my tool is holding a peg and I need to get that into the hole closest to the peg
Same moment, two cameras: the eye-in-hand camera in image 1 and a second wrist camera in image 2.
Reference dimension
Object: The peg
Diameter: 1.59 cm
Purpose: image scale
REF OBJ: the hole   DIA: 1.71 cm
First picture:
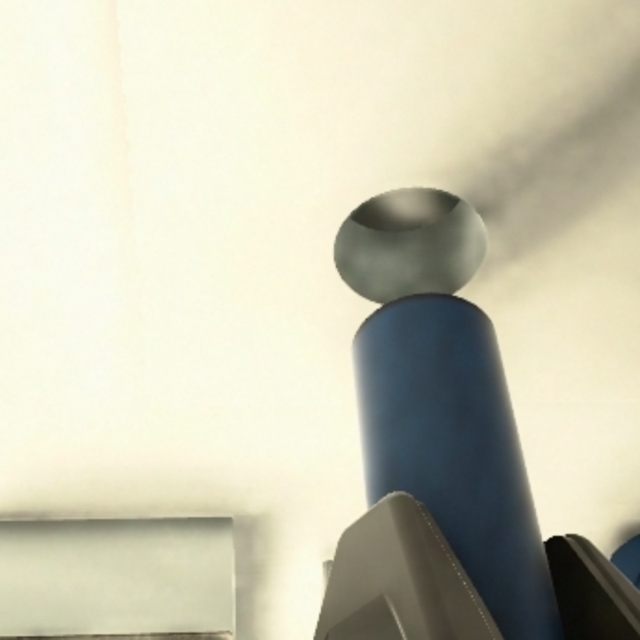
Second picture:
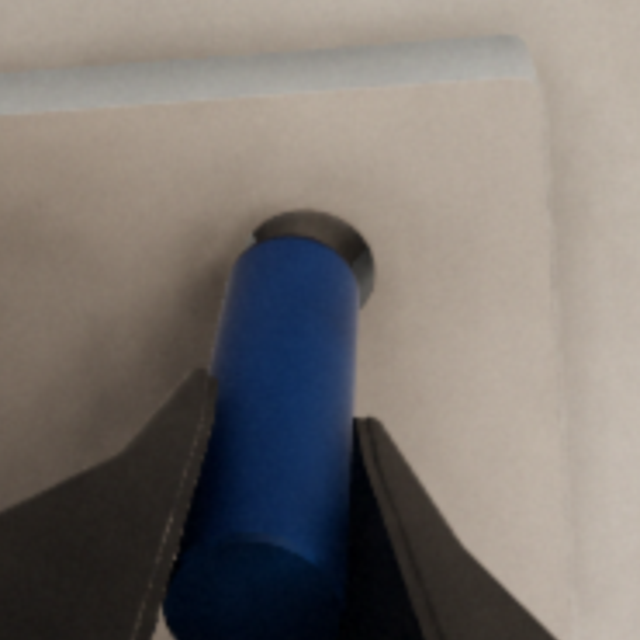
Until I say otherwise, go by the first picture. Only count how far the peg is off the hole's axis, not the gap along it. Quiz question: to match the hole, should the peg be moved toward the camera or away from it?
Toward it
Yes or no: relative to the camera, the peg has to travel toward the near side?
Yes
